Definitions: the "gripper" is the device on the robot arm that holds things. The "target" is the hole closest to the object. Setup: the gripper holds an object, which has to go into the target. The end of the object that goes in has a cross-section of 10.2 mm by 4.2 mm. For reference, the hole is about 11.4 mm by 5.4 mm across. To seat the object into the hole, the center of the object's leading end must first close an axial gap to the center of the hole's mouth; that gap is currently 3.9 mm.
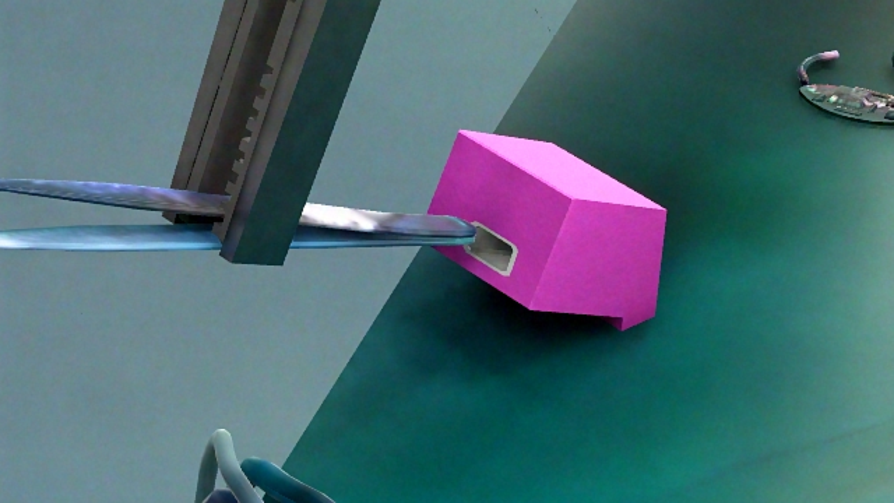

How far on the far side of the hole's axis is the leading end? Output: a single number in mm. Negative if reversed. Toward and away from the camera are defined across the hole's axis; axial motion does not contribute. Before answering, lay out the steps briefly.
Leading end at (467, 229), hole at (490, 248)
Gap along the axis ≈ 3.9 mm
Pushed straight in, it lands at (480, 231)
Its miss has a component of 11.8 px further from the camera
Scale that way ≈ 3.9 px/mm
Offset = 11.8 / 3.9 = 3.0 mm
Answer: 3.0
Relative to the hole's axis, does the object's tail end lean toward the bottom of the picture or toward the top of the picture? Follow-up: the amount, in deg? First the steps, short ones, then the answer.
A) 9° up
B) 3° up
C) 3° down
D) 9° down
Leading end at (467, 229)
50 mm back along its center line: (277, 223)
If it were straight, that would be at (286, 210)
The difference has a component of 14.5 px toward the bottom of the picture
At about 5.52 px/mm, that's 14.5 / 5.52 = 2.6 mm
Its tail end leans asin(2.6 / 50) = 3° that way, so its leading end points toward the top of the picture
Answer: C
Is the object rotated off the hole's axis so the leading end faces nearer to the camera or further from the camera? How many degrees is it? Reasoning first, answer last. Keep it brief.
Leading end at (467, 229)
50 mm back along its center line: (277, 223)
If it were straight, that would be at (286, 210)
The difference has a component of 7.9 px further from the camera
At about 3.93 px/mm, that's 7.9 / 3.93 = 2.0 mm
Its tail end leans asin(2.0 / 50) = 2° that way, so its leading end points nearer to the camera
Answer: 2° nearer
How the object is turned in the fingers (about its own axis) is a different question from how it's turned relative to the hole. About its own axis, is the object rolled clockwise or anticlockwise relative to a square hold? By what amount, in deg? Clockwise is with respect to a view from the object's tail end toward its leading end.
2° anticlockwise
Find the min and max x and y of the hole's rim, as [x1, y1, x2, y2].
[465, 223, 515, 273]
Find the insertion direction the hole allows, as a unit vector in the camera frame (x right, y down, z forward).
[0.66, 0.07, 0.75]
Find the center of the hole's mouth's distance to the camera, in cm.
58.1 cm
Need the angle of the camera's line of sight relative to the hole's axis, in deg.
41
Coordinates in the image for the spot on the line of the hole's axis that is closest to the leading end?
(477, 247)
